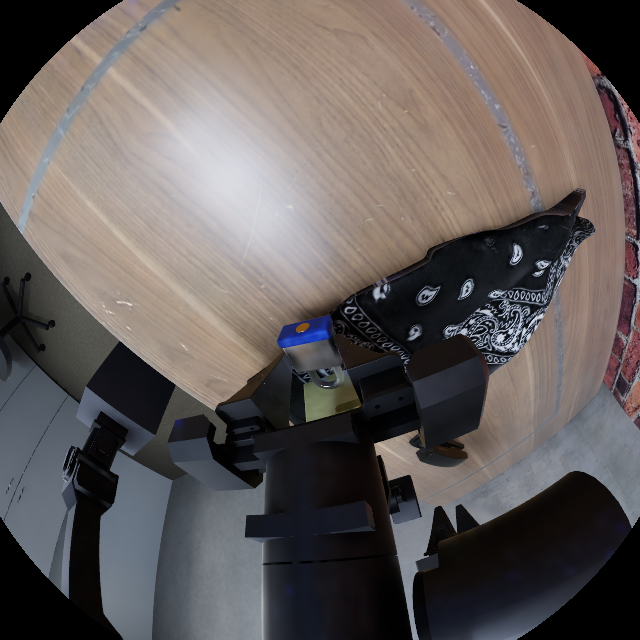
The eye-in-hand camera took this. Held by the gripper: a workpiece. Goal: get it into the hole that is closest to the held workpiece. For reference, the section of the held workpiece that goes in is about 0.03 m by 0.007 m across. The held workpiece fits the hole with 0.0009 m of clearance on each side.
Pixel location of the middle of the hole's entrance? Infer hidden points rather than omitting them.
(351, 404)
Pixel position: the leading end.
(332, 387)
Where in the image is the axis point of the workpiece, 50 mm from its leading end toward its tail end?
(312, 347)
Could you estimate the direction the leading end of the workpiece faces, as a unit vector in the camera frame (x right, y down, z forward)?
[0.35, 0.79, 0.49]
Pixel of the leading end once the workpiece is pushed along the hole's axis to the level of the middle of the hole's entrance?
(339, 399)
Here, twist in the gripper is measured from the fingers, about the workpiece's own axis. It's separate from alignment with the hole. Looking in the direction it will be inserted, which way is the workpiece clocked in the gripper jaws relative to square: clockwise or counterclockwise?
Clockwise
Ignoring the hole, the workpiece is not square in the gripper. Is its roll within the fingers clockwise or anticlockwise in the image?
Clockwise
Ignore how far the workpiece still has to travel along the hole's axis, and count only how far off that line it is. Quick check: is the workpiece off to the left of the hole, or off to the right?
It's off to the left.
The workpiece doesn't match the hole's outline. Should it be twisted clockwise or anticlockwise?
anticlockwise
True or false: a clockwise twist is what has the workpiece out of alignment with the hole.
True
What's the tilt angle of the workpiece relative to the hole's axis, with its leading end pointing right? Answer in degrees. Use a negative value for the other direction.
-1
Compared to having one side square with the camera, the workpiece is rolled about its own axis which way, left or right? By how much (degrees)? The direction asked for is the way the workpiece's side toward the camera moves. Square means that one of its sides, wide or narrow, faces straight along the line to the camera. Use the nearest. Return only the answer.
Left, 26°
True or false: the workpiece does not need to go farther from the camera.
True
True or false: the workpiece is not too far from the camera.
False
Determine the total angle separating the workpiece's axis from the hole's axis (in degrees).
1°
